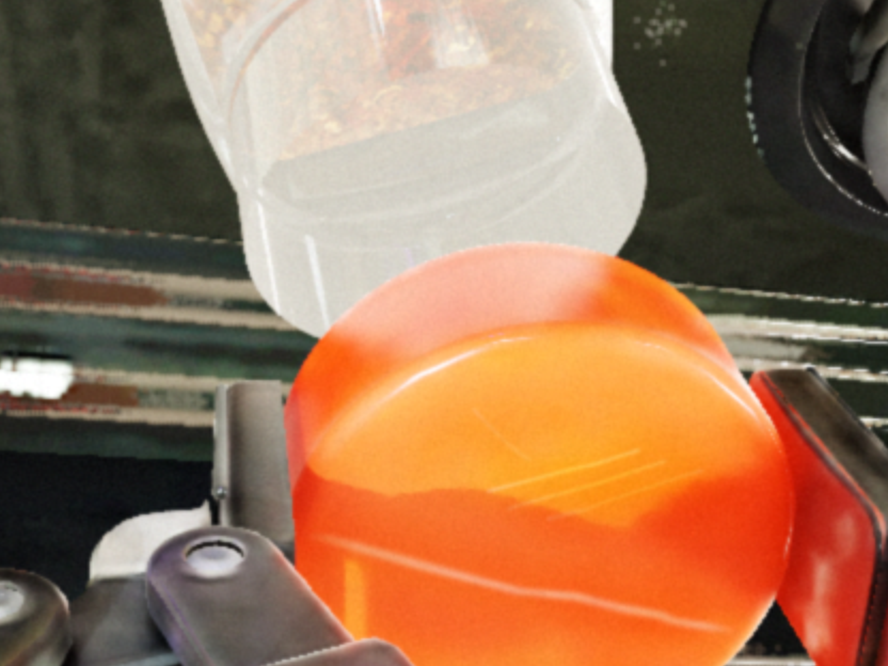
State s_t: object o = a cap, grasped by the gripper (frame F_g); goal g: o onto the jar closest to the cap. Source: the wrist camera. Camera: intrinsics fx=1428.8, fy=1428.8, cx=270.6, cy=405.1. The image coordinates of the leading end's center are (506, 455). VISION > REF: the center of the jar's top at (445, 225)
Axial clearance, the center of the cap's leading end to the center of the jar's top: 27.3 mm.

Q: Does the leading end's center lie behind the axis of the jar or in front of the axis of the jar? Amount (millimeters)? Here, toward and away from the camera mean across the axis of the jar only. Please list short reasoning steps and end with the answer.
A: Leading end at (506, 455), jar at (445, 225)
Gap along the axis ≈ 27.3 mm
Pushed straight on, it lands at (462, 284)
Its miss has a component of 61.4 px away from the viewer
Scale that way ≈ 5.12 px/mm
Offset = 61.4 / 5.12 = 12.0 mm
Final answer: Behind, 12.0 mm
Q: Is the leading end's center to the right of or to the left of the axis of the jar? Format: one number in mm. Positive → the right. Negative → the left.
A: 0.3
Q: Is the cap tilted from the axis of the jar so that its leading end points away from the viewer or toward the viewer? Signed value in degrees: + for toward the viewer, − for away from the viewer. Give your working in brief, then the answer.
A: If it were straight, the cap would be seen about 57° from end-on
It's seen about 33° from end-on
Its tail end leans 57 - 33 = 24° toward the viewer, so its leading end points away from the viewer
Final answer: -24
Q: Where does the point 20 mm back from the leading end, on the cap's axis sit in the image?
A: (537, 552)
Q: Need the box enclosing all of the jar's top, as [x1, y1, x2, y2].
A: [245, 65, 646, 353]
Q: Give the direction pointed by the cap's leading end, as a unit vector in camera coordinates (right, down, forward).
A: [-0.03, -0.49, 0.87]
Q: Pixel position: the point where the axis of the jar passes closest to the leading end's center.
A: (489, 400)
